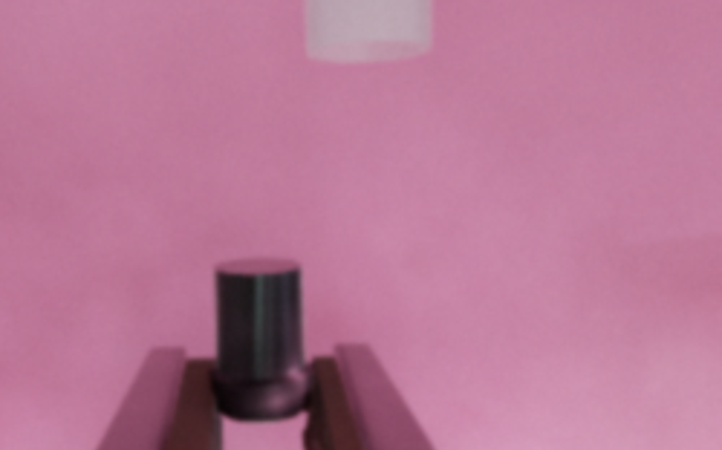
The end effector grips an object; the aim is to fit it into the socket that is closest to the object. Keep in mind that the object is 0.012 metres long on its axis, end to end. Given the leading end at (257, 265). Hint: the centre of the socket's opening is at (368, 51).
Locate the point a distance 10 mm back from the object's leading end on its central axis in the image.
(261, 386)

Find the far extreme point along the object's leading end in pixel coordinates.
(260, 257)

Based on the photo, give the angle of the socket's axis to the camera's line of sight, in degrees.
81°

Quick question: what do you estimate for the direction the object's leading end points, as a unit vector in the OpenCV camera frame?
[-0.02, -0.94, -0.34]

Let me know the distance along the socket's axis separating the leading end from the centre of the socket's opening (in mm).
15.8 mm

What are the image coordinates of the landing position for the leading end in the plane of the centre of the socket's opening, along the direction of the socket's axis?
(248, 51)

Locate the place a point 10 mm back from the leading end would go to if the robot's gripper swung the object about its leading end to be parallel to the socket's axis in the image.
(263, 389)

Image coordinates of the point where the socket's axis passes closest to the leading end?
(371, 259)

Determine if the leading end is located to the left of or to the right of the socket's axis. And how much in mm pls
left, 9.0 mm

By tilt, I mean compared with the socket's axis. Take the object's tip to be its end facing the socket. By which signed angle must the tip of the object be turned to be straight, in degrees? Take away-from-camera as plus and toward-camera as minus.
+6°

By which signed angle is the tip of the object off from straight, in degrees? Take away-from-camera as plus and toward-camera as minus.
-6°

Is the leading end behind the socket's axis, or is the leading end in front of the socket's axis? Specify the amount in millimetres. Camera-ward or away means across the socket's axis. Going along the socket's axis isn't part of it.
in front, 2.4 mm

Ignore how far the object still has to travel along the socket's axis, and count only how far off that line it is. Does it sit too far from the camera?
No.
